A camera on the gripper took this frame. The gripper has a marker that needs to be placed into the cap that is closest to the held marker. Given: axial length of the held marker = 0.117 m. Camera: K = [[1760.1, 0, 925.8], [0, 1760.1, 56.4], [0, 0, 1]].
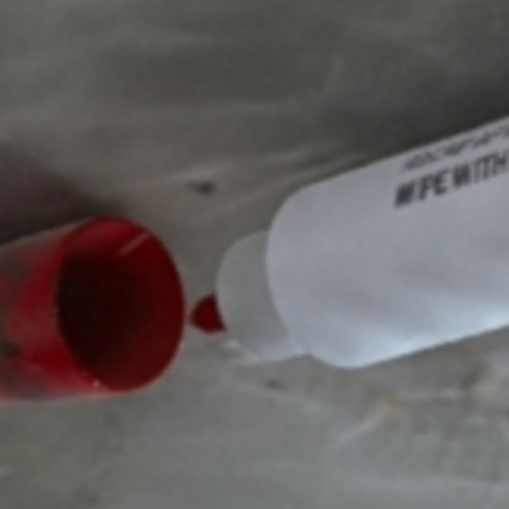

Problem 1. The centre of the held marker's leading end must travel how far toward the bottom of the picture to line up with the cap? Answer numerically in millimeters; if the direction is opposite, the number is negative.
-2

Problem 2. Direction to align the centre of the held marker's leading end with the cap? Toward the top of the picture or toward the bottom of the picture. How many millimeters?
up, 2 mm

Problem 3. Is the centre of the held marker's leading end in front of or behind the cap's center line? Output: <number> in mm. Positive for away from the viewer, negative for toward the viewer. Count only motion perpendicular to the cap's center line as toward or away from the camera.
-1

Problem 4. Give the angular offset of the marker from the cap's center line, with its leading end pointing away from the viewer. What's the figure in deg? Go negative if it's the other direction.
4

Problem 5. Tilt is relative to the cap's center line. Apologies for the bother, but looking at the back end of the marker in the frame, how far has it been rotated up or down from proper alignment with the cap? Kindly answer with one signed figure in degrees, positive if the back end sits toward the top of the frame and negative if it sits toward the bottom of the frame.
+4°

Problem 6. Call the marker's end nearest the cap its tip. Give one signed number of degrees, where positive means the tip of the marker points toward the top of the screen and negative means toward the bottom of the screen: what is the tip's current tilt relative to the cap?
-4

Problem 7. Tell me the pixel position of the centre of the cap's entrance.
(121, 303)

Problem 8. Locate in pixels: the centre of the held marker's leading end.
(191, 321)

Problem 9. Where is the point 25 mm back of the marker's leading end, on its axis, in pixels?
(442, 242)

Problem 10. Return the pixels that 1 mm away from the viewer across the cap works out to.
9.9

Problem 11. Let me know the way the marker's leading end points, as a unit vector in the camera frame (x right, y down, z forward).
[-0.88, 0.28, 0.39]

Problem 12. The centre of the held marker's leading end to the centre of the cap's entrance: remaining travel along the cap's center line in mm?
7 mm

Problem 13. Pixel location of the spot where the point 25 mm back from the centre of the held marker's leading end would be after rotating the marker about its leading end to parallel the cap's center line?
(461, 265)

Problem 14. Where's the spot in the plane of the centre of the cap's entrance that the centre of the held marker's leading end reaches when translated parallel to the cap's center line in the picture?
(122, 335)
